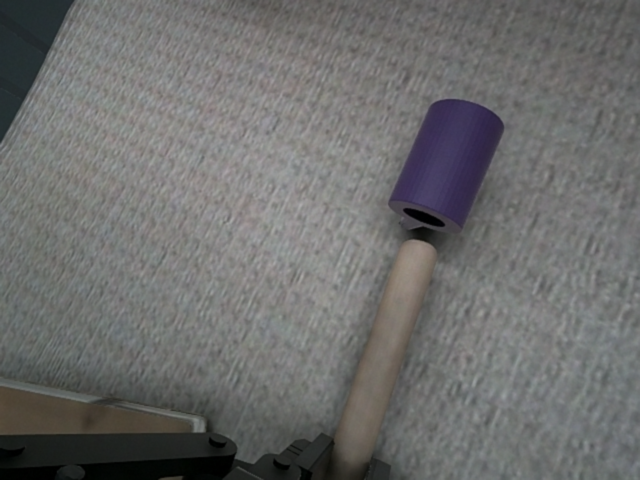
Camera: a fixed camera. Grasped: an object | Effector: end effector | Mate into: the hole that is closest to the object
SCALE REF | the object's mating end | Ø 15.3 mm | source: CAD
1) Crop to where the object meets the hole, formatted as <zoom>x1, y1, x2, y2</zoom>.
<zoom>320, 150, 500, 330</zoom>
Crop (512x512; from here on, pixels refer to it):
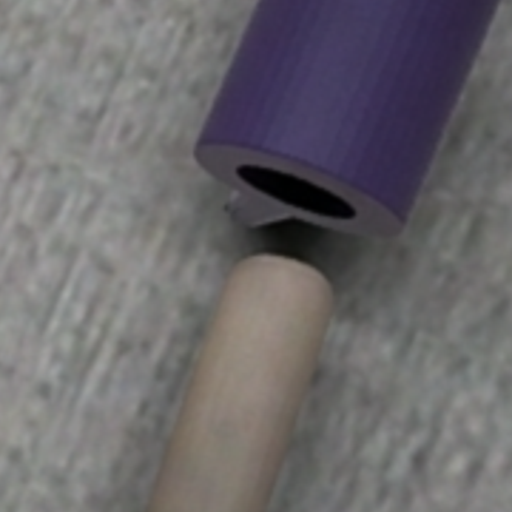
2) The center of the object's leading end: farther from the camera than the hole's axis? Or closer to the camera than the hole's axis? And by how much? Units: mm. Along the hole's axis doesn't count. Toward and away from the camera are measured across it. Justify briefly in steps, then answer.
Leading end at [289, 264], hole at [295, 192]
Gap along the axis ≈ 7.7 mm
Pushed straight in, it lands at [310, 213]
Its miss has a component of 14.3 px farther from the camera
Scale that way ≈ 1.68 px/mm
Offset = 14.3 / 1.68 = 8.5 mm
Answer: Farther, 8.5 mm
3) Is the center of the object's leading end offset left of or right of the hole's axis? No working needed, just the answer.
Right
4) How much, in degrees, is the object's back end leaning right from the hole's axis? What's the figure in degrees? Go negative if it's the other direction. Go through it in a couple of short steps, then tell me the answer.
Leading end at [289, 264]
20 mm back along its center line: [245, 402]
If it were straight, that would be at [232, 398]
The difference has a component of 13.2 px right
At about 7.57 px/mm, that's 13.2 / 7.57 = 1.7 mm
Its back end leans asin(1.7 / 20) = 5° that way, so its leading end points left
Answer: 5
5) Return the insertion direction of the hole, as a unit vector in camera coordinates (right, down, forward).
[0.41, -0.91, 0.08]
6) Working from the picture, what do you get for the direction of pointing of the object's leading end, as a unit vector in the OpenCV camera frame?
[0.33, -0.94, 0.12]
